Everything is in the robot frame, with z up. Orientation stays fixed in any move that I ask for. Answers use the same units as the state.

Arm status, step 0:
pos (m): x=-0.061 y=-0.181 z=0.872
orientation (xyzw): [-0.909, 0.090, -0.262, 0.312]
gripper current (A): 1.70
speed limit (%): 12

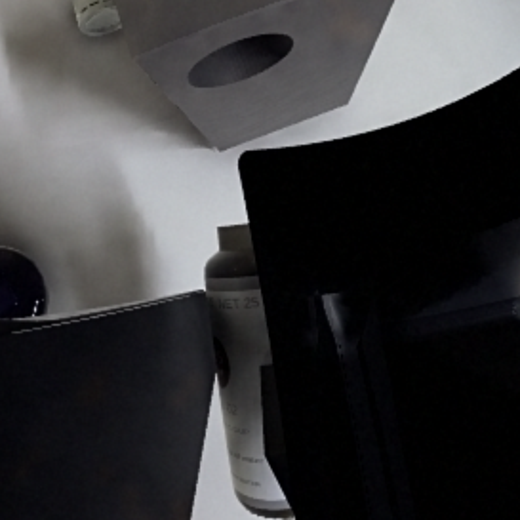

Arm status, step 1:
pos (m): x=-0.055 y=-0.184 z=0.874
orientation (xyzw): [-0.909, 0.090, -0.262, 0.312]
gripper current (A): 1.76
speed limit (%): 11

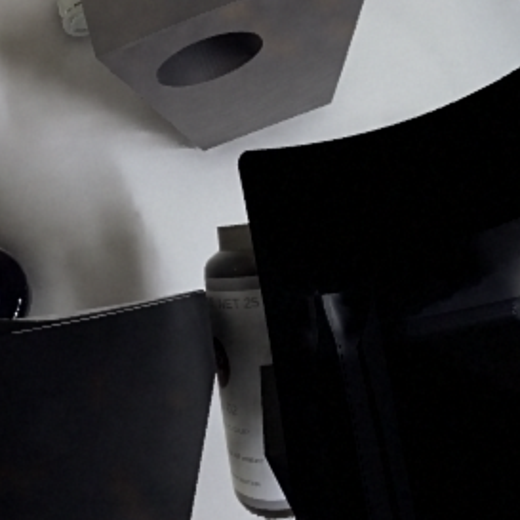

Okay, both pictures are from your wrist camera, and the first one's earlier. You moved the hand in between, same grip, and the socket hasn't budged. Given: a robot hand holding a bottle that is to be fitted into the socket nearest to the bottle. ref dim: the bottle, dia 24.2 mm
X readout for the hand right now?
-0.055
